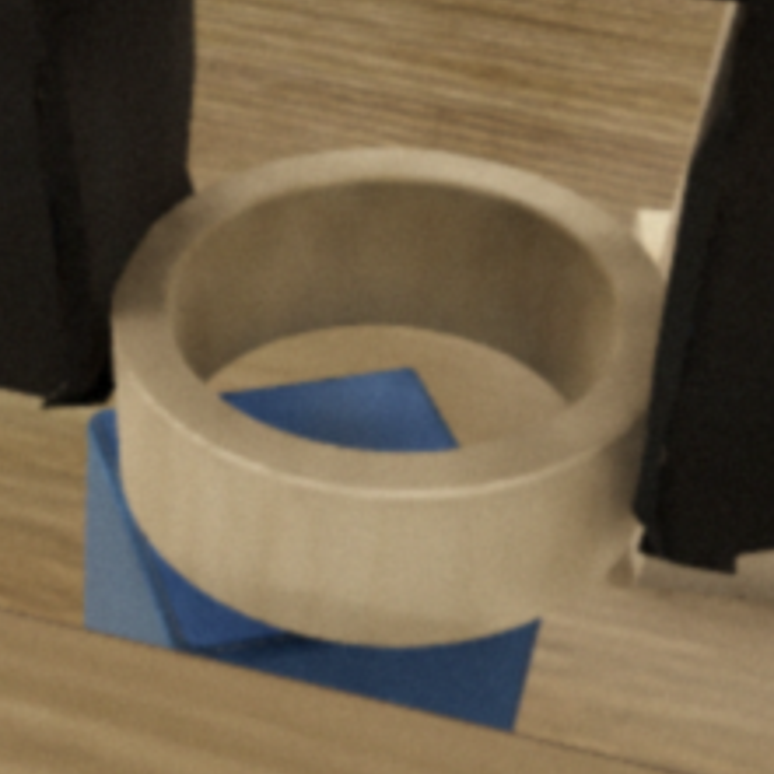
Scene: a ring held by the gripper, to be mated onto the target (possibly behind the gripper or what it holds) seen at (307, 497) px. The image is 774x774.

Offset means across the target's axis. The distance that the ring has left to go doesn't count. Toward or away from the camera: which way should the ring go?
Toward the camera
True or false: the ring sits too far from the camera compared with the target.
True
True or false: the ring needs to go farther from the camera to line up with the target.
False
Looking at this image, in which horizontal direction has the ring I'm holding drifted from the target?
To the right.
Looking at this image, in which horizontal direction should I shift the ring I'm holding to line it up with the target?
To the left.
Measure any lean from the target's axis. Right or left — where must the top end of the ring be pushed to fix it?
It must be pushed to the right.
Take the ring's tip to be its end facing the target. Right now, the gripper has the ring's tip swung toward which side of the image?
Right
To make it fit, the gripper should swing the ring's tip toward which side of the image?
Left
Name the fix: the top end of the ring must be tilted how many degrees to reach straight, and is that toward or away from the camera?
2 degrees away from the camera
